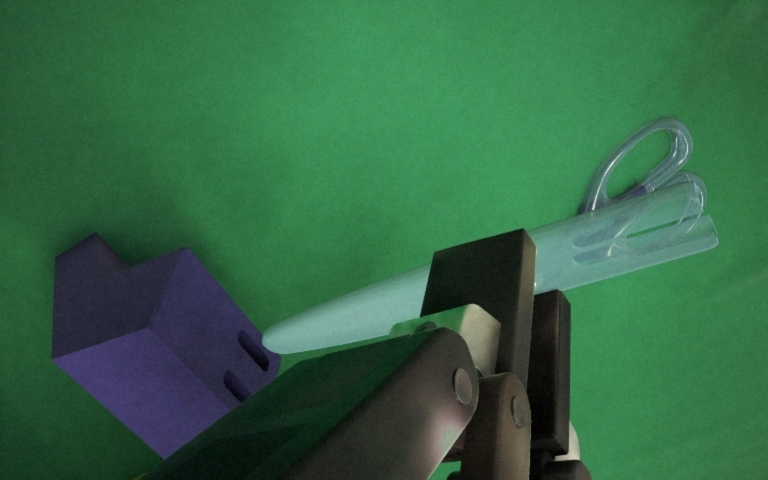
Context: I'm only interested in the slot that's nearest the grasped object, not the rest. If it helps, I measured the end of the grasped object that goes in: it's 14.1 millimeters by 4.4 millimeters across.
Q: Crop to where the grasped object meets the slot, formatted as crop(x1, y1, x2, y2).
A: crop(170, 210, 420, 460)
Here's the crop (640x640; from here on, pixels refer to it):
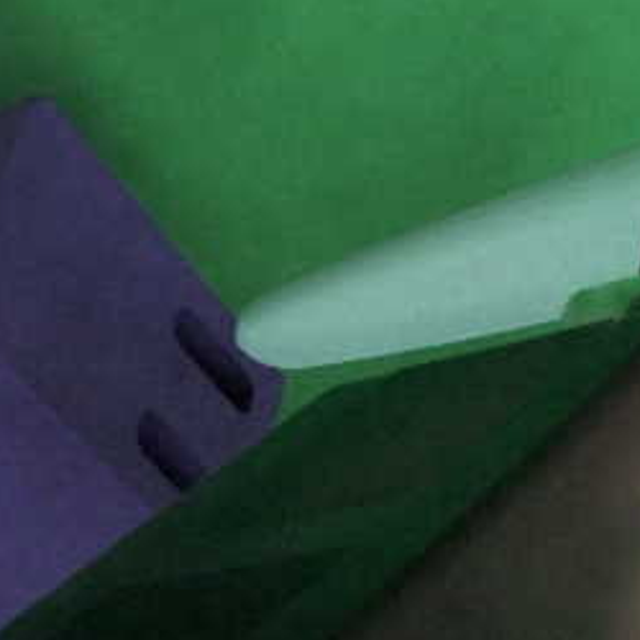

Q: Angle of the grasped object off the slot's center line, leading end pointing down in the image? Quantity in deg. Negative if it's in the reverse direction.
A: 0

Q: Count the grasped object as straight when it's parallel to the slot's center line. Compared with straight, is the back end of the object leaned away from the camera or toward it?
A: Toward the camera

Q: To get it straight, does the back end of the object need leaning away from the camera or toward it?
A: Away from the camera

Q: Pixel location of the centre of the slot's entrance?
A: (214, 360)

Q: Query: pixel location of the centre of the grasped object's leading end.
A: (243, 343)

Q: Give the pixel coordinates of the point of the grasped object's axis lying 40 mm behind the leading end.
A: (557, 250)

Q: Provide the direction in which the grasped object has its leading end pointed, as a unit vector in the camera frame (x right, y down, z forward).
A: [-0.82, 0.29, 0.49]

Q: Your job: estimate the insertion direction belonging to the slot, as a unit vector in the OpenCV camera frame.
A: [-0.89, 0.30, 0.35]

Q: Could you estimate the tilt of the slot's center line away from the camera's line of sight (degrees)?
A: 57 degrees

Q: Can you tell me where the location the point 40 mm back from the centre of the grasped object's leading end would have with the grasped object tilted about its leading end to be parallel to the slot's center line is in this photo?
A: (582, 241)
